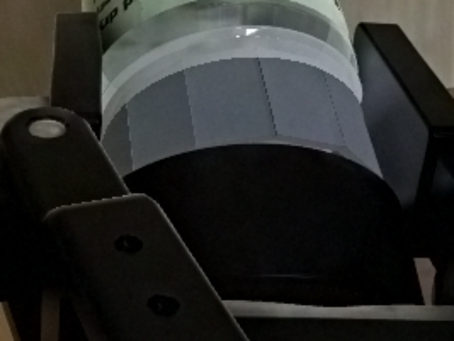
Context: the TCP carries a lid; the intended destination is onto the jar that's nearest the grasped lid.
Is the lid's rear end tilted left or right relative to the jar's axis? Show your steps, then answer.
Leading end at (238, 234)
10 mm back along its center line: (246, 296)
If it were straight, that would be at (250, 295)
The difference has a component of 4.5 px left
At about 6.94 px/mm, that's 4.5 / 6.94 = 0.6 mm
Its rear end leans asin(0.6 / 10) = 3° that way, so its leading end points right
Answer: left

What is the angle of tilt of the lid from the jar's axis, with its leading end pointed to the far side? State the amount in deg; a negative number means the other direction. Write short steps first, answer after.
Leading end at (238, 234)
10 mm back along its center line: (246, 296)
If it were straight, that would be at (250, 295)
The difference has a component of 0.5 px to the far side
At about 3.34 px/mm, that's 0.5 / 3.34 = 0.1 mm
Its rear end leans asin(0.1 / 10) = 1° that way, so its leading end points to the near side
Answer: -1
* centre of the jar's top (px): (247, 218)
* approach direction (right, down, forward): [-0.05, -0.68, 0.73]
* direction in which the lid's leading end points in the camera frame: [0.01, -0.70, 0.72]
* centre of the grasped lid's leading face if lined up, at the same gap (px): (250, 234)
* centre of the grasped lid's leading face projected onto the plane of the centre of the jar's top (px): (235, 219)
